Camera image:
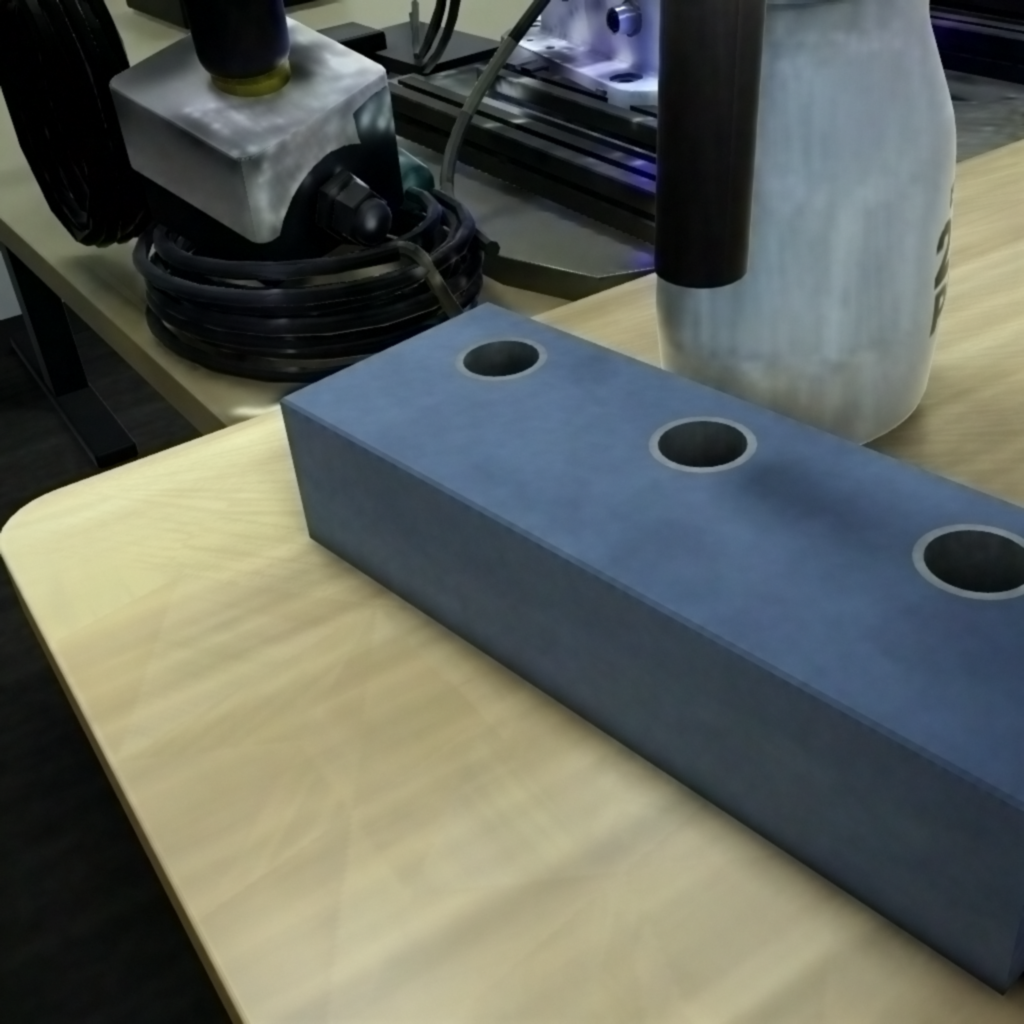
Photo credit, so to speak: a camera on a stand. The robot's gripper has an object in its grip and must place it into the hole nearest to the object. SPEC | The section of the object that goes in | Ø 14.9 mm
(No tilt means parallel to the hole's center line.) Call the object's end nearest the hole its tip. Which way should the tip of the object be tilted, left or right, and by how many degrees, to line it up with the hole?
Right, 3 degrees
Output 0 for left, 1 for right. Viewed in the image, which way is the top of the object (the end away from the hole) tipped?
1
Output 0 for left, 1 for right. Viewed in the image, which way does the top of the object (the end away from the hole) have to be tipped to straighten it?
0
